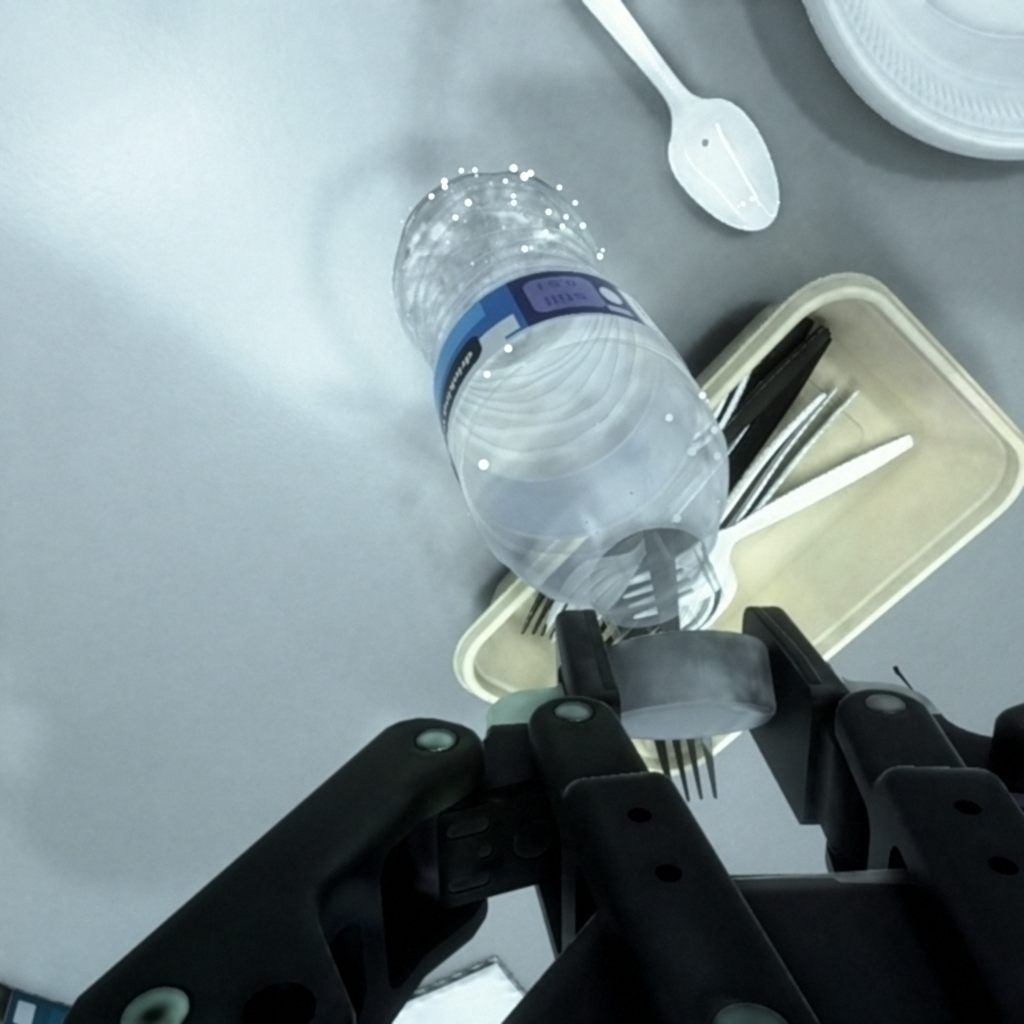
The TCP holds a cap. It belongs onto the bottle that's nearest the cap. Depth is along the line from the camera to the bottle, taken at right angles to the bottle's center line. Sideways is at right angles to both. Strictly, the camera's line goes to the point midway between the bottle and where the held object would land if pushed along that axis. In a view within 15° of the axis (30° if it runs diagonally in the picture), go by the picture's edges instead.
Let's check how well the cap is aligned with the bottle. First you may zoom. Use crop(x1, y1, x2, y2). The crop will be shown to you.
crop(470, 460, 800, 790)
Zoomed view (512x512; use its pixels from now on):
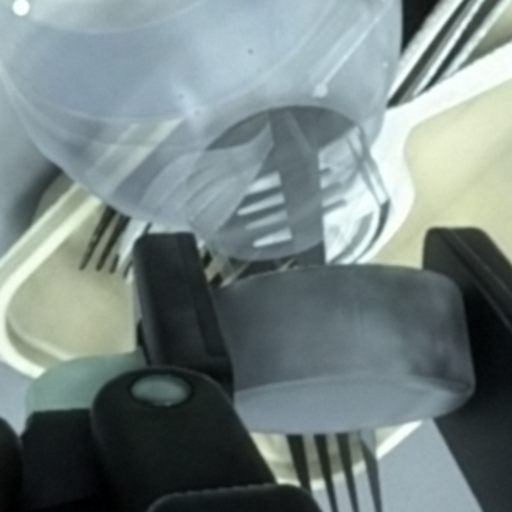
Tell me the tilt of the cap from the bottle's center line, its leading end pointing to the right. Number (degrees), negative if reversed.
+20
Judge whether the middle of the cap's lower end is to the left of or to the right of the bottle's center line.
Left
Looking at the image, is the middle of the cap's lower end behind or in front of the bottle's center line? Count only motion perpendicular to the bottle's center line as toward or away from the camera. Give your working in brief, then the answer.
Leading end at [323, 300], bottle at [302, 230]
Gap along the axis ≈ 16.3 mm
Pushed straight on, it lands at [276, 207]
Its miss has a component of 31.9 px toward the viewer
Scale that way ≈ 5.95 px/mm
Offset = 31.9 / 5.95 = 5.4 mm
=> In front
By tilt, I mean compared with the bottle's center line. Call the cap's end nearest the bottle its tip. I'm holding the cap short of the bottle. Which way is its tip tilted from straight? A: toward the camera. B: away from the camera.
A
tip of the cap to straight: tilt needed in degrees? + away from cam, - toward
+25°
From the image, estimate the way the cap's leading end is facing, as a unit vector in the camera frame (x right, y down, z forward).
[-0.03, -0.91, 0.42]
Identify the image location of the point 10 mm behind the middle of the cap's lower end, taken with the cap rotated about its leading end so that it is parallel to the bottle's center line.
[356, 365]
